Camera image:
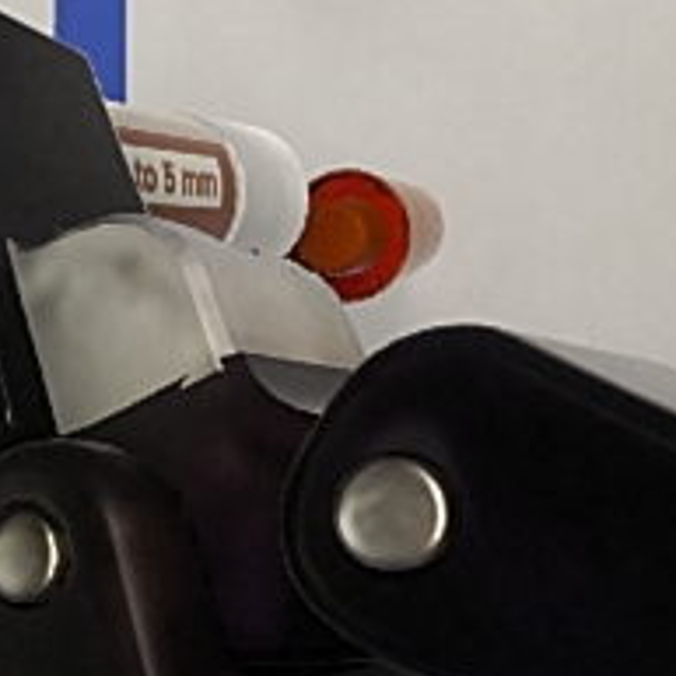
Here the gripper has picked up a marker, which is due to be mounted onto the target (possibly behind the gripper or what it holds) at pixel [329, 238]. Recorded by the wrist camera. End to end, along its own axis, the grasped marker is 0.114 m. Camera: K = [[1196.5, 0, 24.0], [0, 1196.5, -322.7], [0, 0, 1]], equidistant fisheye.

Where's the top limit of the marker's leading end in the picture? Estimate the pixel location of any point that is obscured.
(237, 126)
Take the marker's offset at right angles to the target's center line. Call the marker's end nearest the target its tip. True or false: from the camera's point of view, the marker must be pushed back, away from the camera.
False
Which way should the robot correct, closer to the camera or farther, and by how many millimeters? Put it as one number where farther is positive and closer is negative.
-1.6 mm
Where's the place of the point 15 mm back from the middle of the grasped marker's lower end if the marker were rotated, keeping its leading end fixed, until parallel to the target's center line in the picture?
(174, 201)
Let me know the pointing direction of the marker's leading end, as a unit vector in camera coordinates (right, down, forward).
[0.60, 0.39, 0.70]
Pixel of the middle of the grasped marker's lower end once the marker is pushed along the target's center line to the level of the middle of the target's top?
(316, 198)
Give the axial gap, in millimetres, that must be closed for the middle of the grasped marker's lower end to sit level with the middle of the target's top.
23.2 mm
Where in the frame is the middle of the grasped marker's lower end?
(238, 201)
